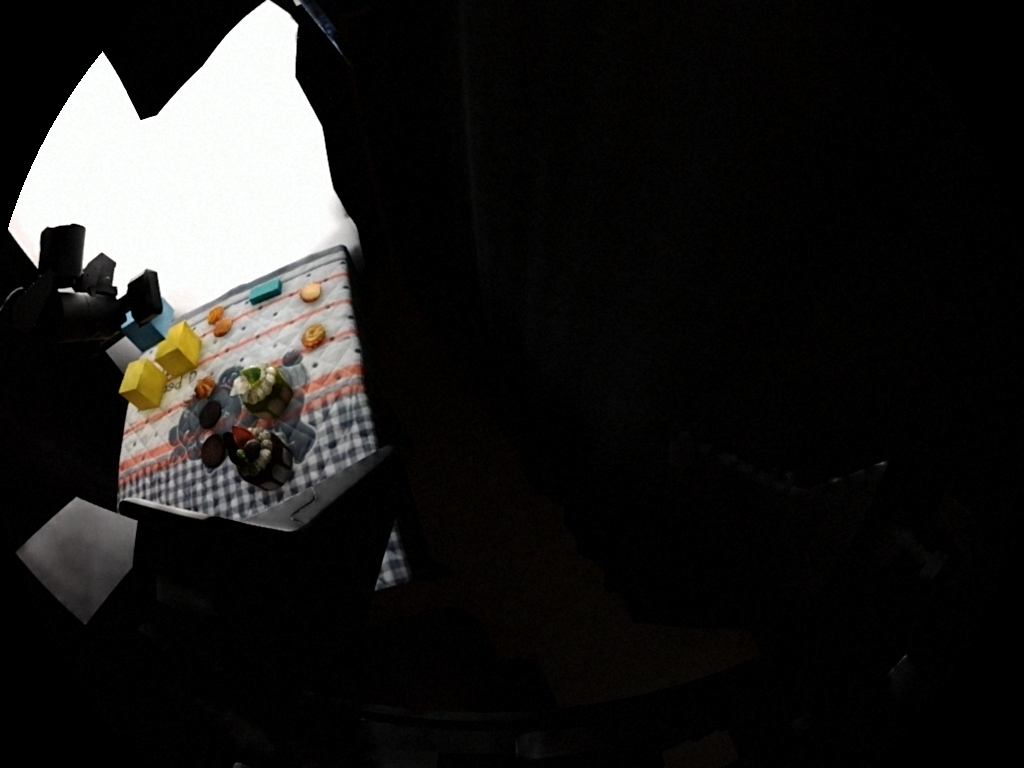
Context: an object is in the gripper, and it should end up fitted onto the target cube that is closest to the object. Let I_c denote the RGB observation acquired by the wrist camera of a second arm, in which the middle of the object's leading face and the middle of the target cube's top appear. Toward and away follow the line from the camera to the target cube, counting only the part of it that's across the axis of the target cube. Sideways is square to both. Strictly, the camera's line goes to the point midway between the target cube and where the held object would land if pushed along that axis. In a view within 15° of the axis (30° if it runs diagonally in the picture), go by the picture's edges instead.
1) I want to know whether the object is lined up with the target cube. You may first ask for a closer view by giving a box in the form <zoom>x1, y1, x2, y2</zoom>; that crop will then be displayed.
<zoom>110, 290, 210, 390</zoom>
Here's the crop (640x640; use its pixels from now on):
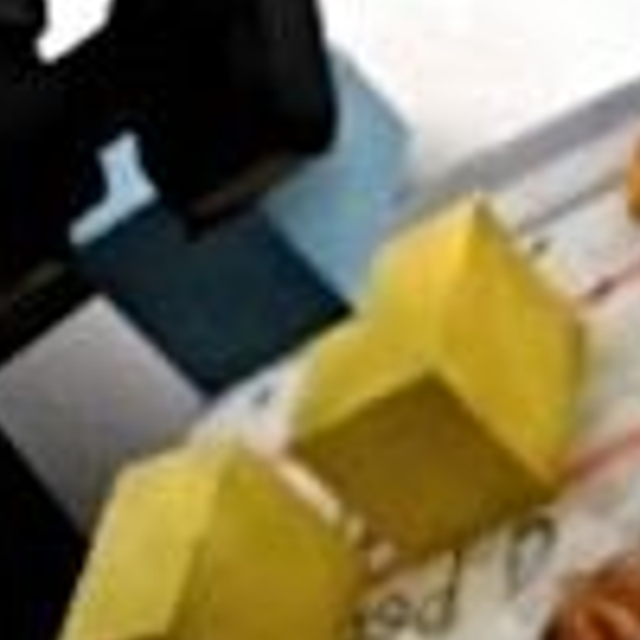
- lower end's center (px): (309, 265)
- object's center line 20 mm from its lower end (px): (262, 216)
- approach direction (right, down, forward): [-0.02, 0.51, 0.86]
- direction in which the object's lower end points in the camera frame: [-0.03, 0.49, 0.87]
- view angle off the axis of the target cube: 63 deg
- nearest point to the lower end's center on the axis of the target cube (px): (302, 237)
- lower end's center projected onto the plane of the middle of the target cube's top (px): (386, 347)
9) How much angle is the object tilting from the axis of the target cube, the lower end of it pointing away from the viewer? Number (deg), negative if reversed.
1
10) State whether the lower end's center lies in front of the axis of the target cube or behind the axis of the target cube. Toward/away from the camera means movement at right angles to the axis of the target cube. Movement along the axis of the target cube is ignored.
in front
